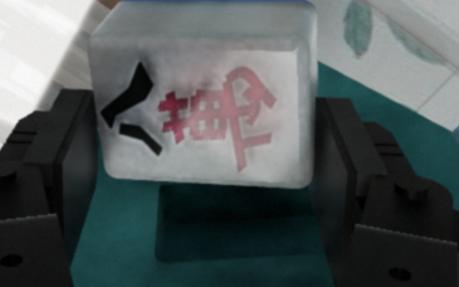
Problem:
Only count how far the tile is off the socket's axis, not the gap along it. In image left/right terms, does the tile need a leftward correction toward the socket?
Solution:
No

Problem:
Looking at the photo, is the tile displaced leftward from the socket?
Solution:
Yes

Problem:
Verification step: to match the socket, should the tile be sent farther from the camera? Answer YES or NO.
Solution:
NO

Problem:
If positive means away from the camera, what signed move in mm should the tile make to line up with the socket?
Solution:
-3.3 mm

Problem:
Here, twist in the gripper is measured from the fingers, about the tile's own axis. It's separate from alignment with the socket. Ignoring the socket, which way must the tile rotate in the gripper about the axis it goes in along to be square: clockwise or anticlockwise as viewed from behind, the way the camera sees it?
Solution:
anticlockwise

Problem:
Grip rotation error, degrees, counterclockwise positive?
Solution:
-11°

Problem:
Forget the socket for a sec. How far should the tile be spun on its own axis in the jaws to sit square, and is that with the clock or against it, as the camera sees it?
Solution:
11 degrees against the clock

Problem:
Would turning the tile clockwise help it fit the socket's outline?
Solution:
No.

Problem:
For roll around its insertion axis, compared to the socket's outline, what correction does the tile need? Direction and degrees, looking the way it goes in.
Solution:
Counterclockwise 12°

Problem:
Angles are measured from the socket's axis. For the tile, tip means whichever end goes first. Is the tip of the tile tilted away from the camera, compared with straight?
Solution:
No
